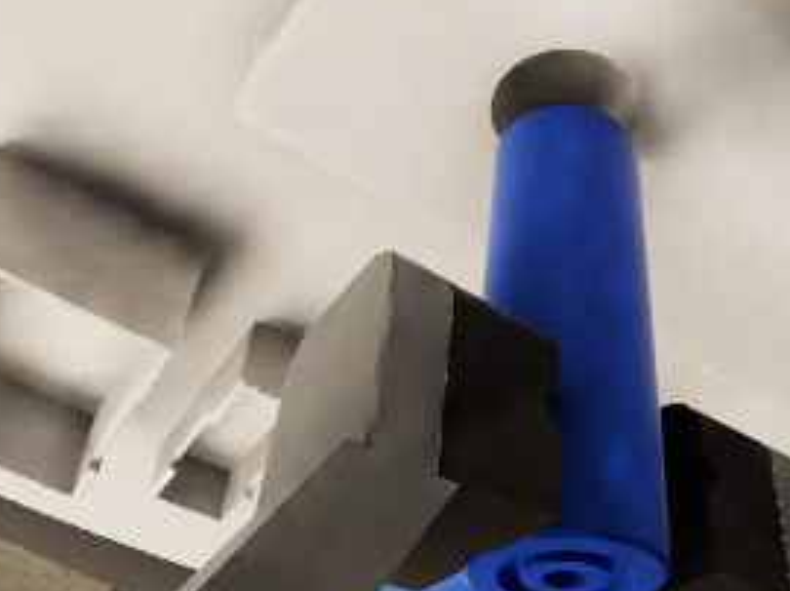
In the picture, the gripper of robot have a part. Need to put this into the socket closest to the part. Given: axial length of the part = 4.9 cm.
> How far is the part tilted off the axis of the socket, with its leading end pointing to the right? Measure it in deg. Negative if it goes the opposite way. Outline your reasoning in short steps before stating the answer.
Leading end at (566, 160)
30 mm back along its center line: (566, 377)
If it were straight, that would be at (577, 378)
The difference has a component of 11.0 px to the left
At about 11.32 px/mm, that's 11.0 / 11.32 = 1.0 mm
Its rear end leans asin(1.0 / 30) = 2° that way, so its leading end points to the right
=> 2

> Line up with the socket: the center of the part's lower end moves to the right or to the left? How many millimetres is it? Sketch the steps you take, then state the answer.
Leading end at (566, 160), socket at (565, 112)
Gap along the axis ≈ 4.3 mm
Pushed straight in, it lands at (565, 136)
Its miss has a component of 1.5 px to the left
Scale that way ≈ 8.74 px/mm
Offset = 1.5 / 8.74 = 0.2 mm
=> right, 0.2 mm

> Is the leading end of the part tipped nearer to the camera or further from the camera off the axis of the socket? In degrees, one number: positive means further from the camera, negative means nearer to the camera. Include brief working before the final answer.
If it were straight, the part would be seen about 40° from end-on
It's seen about 39° from end-on
Its rear end leans 40 - 39 = 1° nearer to the camera, so its leading end points further from the camera
=> 1

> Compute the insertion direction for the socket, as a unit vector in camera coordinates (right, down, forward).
[-0.03, -0.75, 0.67]

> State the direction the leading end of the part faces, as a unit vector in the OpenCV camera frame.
[0.01, -0.74, 0.67]

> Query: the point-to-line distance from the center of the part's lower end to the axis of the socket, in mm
3.5 mm
